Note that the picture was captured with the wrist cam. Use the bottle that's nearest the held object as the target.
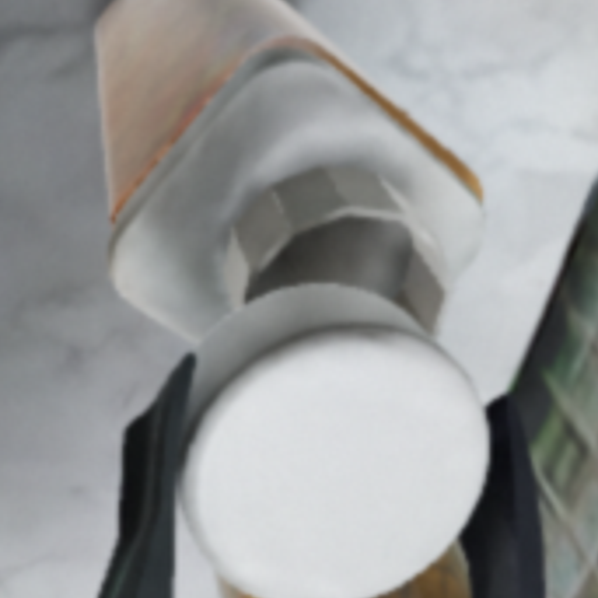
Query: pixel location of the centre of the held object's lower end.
(307, 419)
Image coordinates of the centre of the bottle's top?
(348, 307)
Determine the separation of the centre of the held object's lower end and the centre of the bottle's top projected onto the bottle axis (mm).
23
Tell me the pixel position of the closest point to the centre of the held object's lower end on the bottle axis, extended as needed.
(389, 387)
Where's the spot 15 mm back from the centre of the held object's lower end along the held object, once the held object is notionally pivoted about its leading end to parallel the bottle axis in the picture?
(332, 485)
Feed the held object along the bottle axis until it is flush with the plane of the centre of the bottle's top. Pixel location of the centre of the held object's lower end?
(275, 335)
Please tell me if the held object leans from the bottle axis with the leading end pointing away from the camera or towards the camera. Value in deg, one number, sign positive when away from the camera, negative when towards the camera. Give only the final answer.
10.5
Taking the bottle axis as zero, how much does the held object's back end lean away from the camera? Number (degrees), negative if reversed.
-10.5
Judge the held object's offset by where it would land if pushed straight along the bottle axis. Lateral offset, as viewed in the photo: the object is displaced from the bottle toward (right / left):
Left
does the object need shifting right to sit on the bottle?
yes
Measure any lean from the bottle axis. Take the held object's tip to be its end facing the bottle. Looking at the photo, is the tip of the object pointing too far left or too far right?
It's pointing too far left.
